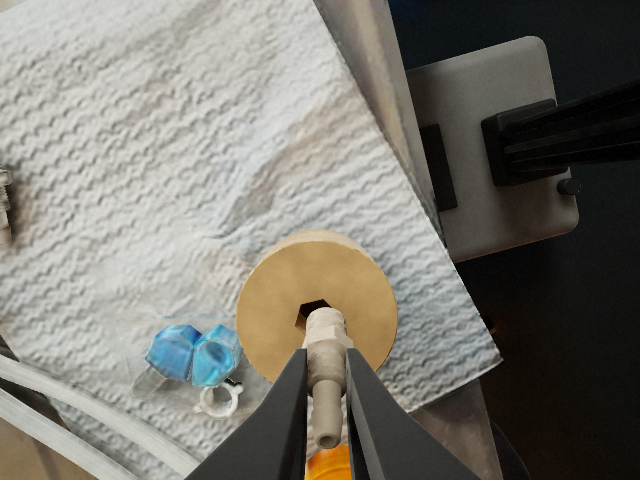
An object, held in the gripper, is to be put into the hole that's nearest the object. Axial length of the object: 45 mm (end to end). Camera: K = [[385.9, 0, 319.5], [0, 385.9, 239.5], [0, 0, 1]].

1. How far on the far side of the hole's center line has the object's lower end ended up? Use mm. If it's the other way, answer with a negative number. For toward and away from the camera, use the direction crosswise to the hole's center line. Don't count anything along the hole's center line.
-5
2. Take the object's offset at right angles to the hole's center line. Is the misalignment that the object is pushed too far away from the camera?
No
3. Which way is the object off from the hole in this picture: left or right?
right
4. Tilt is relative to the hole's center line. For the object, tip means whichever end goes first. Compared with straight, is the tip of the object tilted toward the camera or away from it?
The tip is tilted 19° toward the camera.
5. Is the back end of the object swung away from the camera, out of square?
Yes
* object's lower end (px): x=326, y=322
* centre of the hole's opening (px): x=316, y=320
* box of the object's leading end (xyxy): [306, 306, 346, 338]
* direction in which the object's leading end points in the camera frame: [0.01, -0.43, 0.90]
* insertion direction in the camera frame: [0.00, -0.12, 0.99]
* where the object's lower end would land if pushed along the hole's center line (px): x=325, y=307
